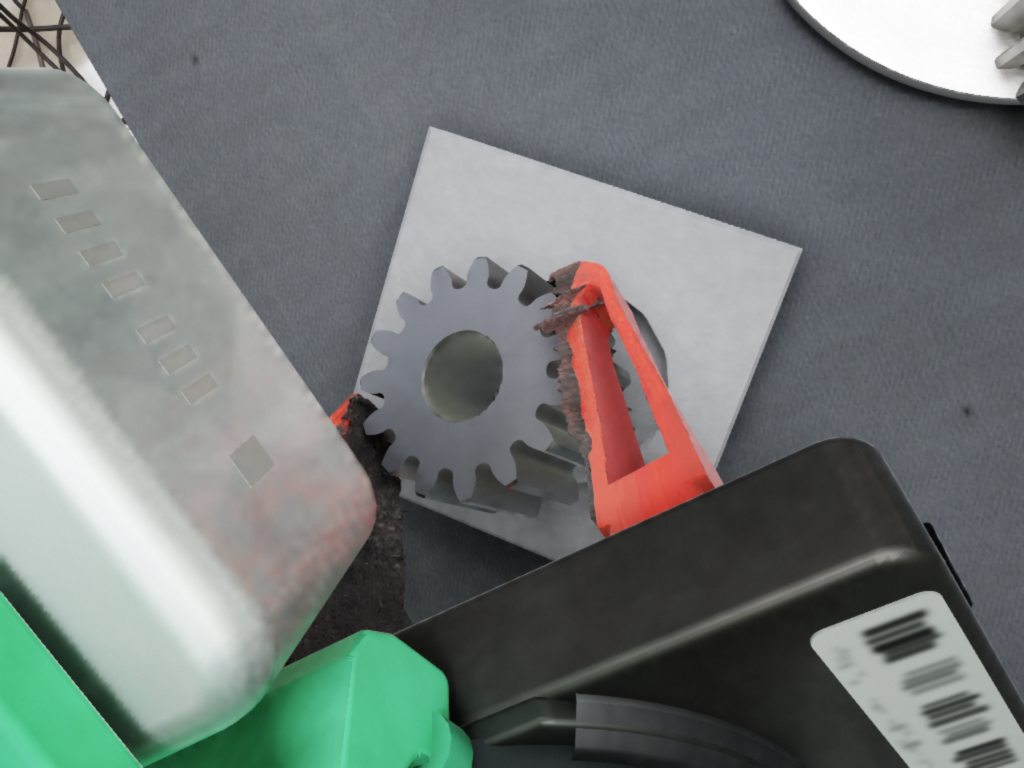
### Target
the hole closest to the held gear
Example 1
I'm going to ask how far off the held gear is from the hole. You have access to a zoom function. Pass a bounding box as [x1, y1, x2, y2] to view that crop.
[420, 230, 800, 610]
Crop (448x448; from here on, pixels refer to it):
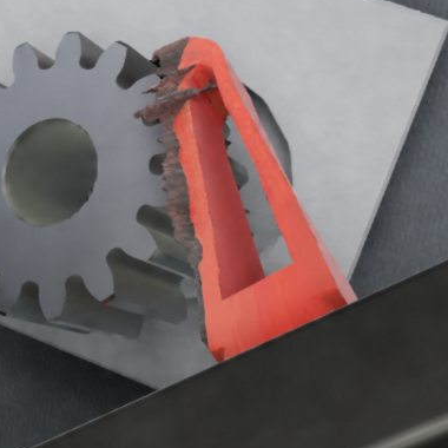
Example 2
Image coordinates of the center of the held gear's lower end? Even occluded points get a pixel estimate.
(126, 208)
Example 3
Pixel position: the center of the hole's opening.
(170, 179)
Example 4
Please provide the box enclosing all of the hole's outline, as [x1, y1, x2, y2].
[54, 59, 292, 297]
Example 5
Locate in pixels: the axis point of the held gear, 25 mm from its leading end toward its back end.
(49, 172)
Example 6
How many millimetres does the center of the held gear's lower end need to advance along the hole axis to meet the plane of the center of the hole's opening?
Unclear from nearly end-on: roughly 30 to 52 mm. A side view would settle it.
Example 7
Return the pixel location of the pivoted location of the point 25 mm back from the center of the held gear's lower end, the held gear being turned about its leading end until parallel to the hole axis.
(83, 241)
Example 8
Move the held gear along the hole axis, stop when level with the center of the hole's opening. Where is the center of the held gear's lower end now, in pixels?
(170, 175)
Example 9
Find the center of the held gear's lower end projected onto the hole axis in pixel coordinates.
(127, 213)
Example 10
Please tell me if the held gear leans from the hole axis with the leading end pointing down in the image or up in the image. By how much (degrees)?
down, 22°
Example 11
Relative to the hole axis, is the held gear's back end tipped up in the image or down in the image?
up
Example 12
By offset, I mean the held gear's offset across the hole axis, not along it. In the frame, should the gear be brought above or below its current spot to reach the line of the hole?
Below
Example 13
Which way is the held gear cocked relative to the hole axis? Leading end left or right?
right
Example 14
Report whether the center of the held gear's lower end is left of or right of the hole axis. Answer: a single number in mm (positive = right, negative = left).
0.0
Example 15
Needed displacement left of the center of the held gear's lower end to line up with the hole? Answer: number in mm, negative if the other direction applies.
0.0
